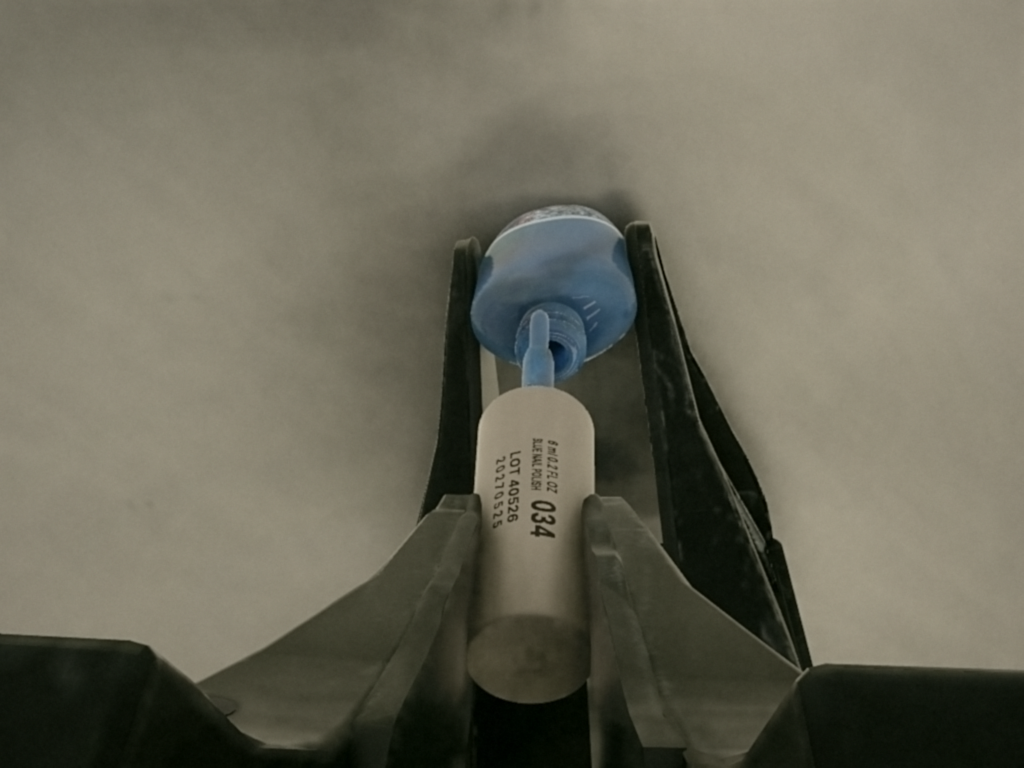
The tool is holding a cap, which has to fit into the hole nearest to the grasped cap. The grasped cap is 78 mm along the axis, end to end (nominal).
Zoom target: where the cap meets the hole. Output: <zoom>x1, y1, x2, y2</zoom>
<zoom>440, 220, 670, 450</zoom>
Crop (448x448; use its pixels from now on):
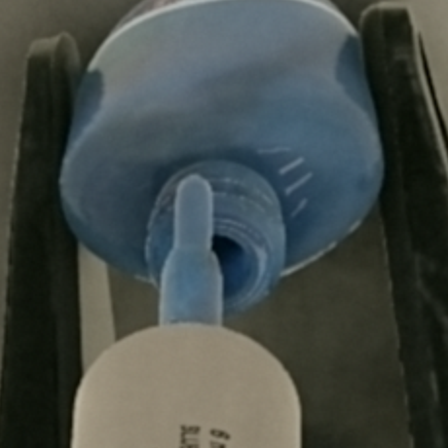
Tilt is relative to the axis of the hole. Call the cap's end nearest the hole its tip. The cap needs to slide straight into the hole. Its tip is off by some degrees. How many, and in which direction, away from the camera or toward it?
6 degrees, toward the camera.
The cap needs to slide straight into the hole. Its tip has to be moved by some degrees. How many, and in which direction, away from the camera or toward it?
6 degrees, away from the camera.
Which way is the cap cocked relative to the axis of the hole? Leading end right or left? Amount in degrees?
1° left
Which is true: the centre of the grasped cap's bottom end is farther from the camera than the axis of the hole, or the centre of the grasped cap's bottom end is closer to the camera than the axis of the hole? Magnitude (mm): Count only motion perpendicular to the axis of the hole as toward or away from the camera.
9.8 mm closer
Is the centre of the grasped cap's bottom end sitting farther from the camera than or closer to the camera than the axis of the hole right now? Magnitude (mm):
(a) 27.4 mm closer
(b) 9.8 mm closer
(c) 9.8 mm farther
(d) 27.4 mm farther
b
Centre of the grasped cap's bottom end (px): x=194, y=181
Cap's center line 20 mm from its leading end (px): x=190, y=308
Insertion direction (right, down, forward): [0.05, -0.47, 0.88]
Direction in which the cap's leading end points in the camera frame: [0.04, -0.56, 0.83]
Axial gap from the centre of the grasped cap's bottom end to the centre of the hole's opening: 3.3 mm
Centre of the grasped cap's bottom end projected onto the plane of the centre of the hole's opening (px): x=195, y=166
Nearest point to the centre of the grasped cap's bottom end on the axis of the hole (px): x=213, y=283
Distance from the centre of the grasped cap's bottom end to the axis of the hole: 10.1 mm
